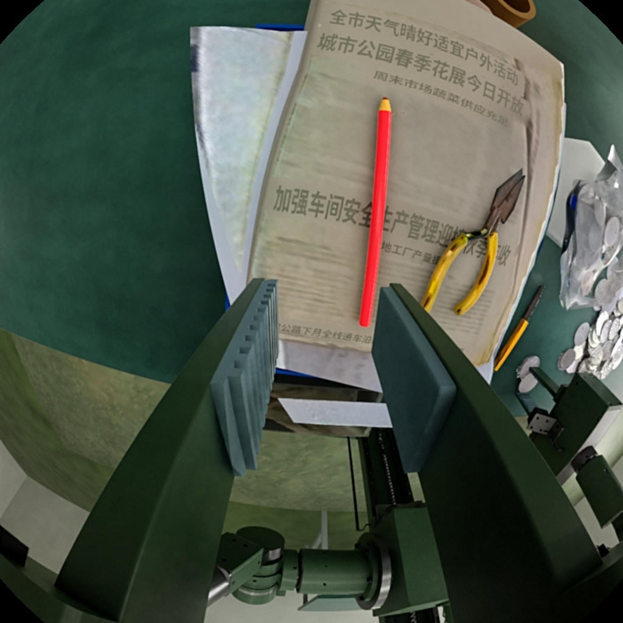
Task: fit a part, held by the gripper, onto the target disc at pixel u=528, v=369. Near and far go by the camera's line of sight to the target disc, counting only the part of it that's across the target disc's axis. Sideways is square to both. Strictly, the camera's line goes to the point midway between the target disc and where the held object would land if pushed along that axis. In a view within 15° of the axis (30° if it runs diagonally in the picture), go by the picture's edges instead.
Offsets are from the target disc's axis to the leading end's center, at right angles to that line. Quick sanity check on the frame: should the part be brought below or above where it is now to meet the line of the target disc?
Above

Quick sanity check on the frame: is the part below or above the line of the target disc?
Below

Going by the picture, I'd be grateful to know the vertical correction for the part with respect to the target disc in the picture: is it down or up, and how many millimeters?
Up, 13.2 mm

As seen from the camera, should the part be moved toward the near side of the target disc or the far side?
near

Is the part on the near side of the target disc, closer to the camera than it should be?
No

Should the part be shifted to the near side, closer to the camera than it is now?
Yes
